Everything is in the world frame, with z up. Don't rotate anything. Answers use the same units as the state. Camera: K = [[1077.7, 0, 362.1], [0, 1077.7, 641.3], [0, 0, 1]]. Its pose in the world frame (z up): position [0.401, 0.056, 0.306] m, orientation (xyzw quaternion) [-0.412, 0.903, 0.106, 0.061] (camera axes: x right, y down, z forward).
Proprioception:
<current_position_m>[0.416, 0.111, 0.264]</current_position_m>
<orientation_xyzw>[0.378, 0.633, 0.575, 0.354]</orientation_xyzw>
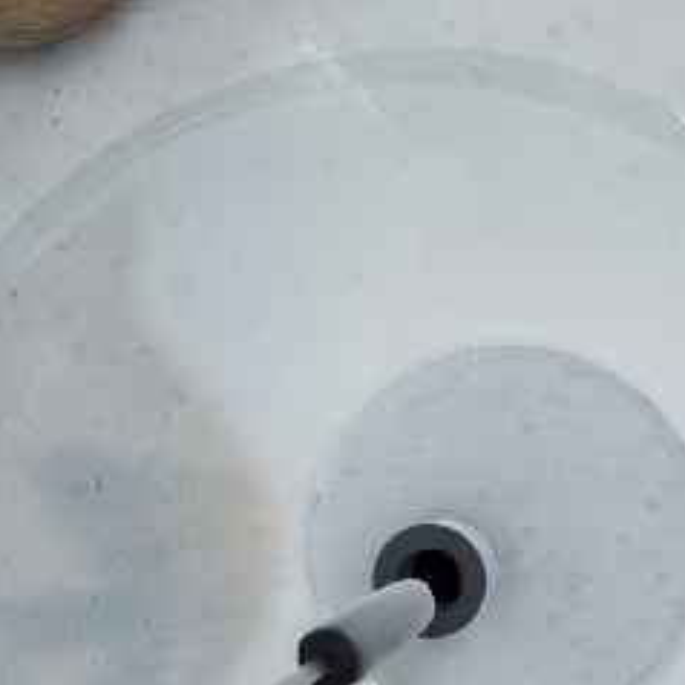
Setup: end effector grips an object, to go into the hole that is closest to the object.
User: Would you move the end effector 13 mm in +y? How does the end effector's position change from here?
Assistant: [0.000, 0.013, 0.000]
